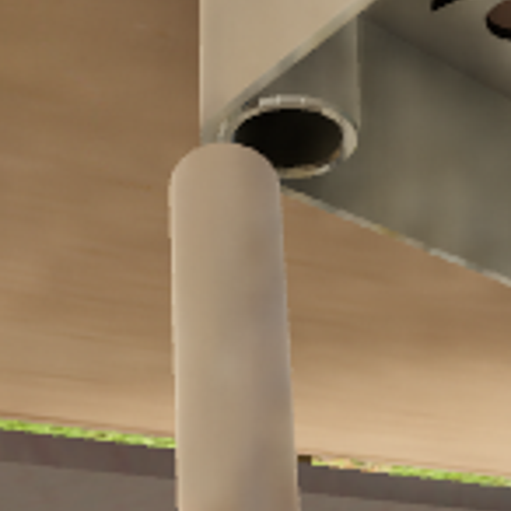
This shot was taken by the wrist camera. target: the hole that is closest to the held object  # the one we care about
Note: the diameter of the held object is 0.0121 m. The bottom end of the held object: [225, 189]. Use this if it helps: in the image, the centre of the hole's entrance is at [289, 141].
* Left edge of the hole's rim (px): [234, 142]
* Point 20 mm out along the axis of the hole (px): [294, 321]
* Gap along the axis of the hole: 7.6 mm
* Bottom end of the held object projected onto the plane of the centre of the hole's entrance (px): [222, 117]

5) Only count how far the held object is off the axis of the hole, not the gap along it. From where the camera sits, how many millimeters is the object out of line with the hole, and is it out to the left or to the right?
7.3 mm, to the left

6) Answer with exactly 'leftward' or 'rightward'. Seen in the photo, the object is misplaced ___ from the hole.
leftward

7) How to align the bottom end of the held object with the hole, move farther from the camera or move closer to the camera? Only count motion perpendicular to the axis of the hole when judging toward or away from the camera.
Farther

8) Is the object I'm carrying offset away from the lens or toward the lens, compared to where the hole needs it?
It's offset toward the lens.

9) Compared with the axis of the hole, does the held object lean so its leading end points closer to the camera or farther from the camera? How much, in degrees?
Farther, 21 degrees
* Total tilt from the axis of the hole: 21 degrees
